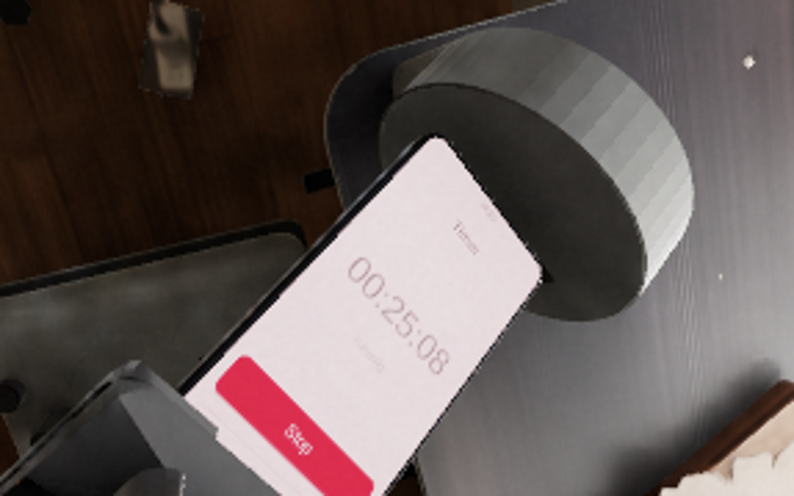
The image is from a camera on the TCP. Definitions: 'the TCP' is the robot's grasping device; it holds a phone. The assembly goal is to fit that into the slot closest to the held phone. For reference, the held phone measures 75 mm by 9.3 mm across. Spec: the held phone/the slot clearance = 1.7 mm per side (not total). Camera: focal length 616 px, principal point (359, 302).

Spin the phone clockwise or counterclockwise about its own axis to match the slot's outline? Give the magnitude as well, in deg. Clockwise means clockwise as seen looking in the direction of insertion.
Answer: 0°
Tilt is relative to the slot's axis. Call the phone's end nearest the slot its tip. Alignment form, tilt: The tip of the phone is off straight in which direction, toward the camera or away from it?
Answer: The tip is off straight by 5° away from the camera.
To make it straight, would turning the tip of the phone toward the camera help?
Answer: Yes
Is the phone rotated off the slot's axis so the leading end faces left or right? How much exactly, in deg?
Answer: Left, 1°
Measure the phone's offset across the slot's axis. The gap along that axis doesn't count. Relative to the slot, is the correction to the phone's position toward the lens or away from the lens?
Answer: Away from the lens
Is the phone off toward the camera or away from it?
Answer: toward
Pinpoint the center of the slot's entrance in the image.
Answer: (496, 217)
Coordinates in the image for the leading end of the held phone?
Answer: (489, 202)
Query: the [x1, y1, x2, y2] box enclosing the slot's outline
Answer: [432, 140, 557, 283]
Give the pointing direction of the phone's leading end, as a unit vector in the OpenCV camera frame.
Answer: [0.61, -0.69, 0.38]
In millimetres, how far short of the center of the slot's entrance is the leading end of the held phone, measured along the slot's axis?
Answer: 10 mm
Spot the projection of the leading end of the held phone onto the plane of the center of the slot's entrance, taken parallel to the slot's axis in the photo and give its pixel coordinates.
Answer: (504, 185)
